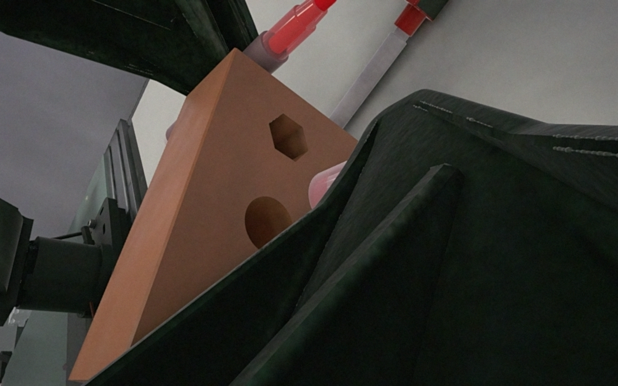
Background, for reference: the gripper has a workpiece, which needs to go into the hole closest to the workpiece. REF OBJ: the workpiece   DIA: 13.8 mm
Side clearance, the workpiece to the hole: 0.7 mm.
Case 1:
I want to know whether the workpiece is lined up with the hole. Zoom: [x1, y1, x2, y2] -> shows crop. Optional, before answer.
[220, 160, 410, 350]
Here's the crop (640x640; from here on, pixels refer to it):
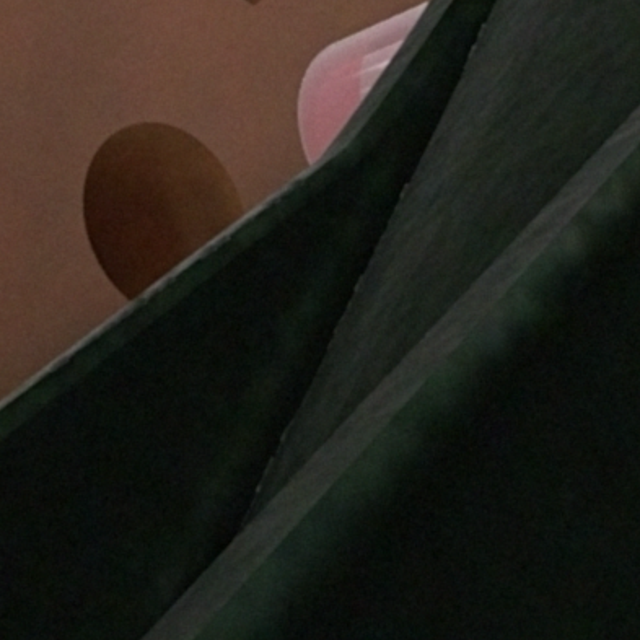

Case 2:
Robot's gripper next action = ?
Tilt the workpiece's back end 3° away from the camera, pivoting on its leading end. Shift the workpiece 6.9 mm towards the camera. Then slide it straight in.
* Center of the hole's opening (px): x=168, y=219
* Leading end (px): x=371, y=133
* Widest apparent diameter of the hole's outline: 204 px
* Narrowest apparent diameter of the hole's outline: 156 px
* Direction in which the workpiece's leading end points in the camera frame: [-0.64, 0.27, 0.72]
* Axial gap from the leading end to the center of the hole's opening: 15.6 mm
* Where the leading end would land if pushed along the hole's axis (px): x=231, y=193
